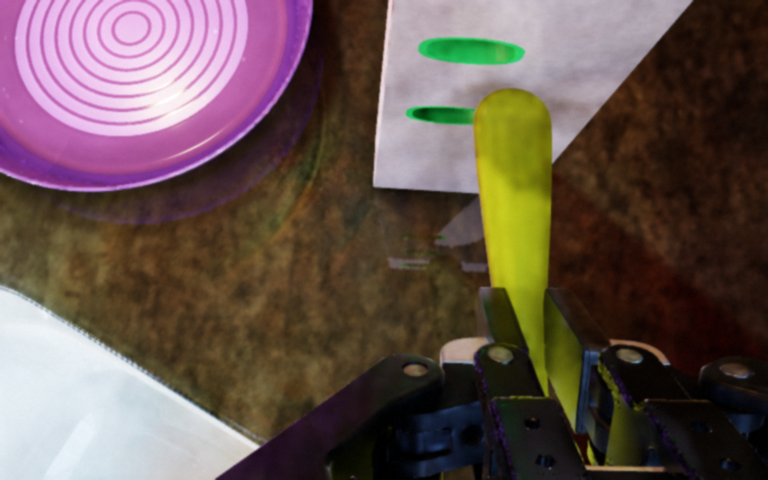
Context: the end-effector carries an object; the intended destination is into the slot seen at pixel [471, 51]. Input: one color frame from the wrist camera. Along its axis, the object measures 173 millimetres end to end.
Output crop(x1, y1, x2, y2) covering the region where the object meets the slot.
crop(270, 0, 700, 430)
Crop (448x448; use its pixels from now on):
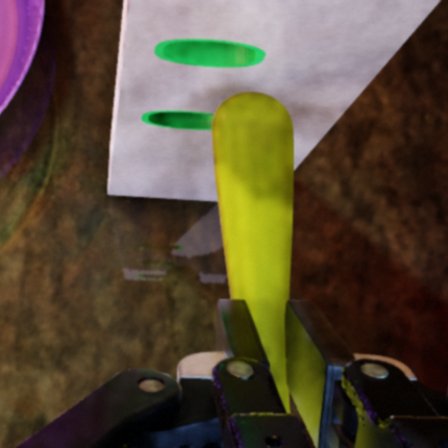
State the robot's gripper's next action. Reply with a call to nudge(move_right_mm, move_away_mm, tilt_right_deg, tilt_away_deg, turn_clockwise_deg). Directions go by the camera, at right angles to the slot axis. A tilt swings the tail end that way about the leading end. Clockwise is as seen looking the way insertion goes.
nudge(-11.1, -14.6, -2, -7, 0)
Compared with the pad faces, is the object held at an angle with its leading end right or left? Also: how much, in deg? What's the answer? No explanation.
left, 0.5°
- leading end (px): [250, 92]
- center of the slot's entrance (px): [209, 53]
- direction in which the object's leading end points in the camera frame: [-0.01, -0.99, 0.14]
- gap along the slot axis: 4 mm
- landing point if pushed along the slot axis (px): [250, 79]
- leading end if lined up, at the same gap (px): [209, 67]
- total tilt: 7.4°
